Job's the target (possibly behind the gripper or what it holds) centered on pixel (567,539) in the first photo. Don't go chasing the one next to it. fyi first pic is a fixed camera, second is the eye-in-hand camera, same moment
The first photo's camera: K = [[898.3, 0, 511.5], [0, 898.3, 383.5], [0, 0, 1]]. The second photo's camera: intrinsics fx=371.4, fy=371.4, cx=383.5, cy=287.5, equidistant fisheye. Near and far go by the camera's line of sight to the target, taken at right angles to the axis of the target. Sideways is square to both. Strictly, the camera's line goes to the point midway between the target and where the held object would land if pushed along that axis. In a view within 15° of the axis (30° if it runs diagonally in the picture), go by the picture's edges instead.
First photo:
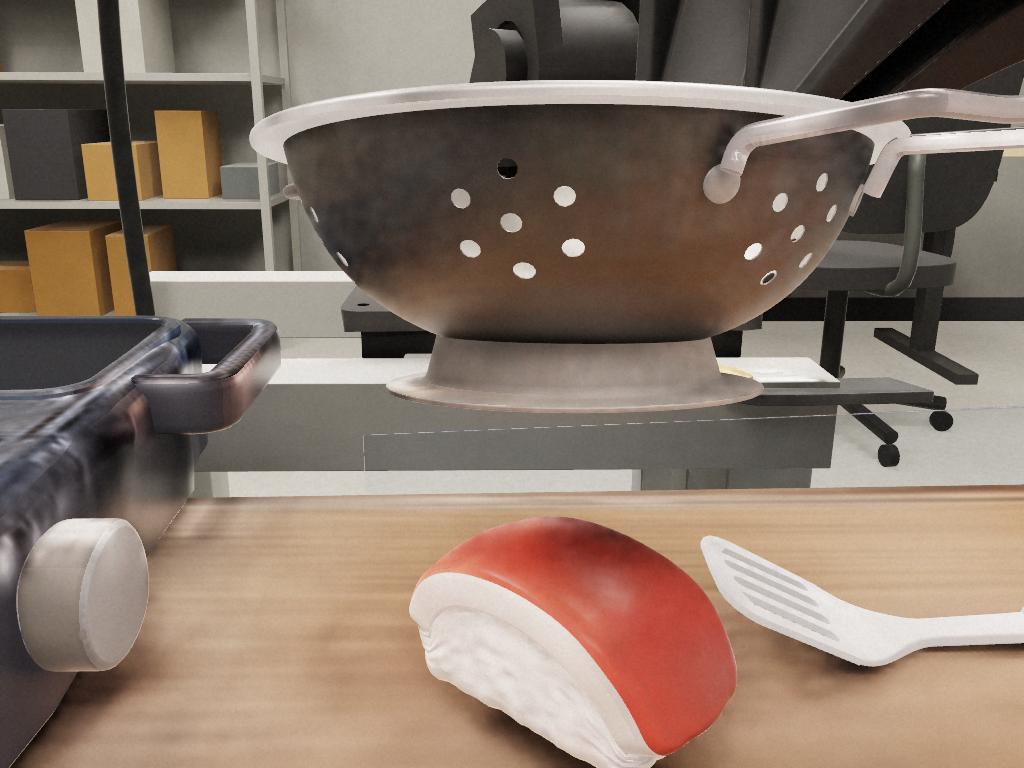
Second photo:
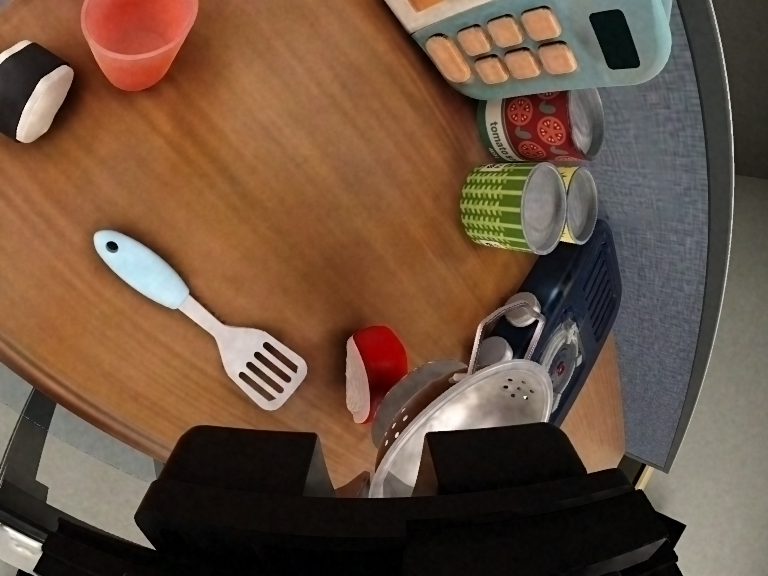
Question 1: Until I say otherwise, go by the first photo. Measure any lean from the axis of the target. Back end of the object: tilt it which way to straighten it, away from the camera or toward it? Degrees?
Toward the camera, 10°
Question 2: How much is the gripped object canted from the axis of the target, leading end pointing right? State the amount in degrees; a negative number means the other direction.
1
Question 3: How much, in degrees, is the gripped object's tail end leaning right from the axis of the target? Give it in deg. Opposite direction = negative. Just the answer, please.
-1
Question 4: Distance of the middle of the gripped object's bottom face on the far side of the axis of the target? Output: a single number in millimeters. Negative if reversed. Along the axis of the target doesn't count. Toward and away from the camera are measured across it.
-2.4
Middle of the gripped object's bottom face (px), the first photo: (572, 388)
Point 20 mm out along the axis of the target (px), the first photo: (570, 431)
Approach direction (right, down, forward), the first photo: [0.00, 0.96, 0.29]
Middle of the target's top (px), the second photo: (388, 392)
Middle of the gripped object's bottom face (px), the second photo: (425, 411)
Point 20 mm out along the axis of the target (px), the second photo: (412, 408)
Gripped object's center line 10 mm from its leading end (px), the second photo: (437, 423)
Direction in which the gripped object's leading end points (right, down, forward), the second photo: [-0.46, -0.33, 0.82]
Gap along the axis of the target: 28.4 mm
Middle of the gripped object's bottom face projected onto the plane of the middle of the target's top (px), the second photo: (391, 388)
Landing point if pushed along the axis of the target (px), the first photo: (568, 545)
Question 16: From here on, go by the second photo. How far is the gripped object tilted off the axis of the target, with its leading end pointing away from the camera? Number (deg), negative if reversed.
1
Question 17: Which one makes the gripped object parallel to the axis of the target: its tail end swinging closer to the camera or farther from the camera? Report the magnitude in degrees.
Farther, 1°
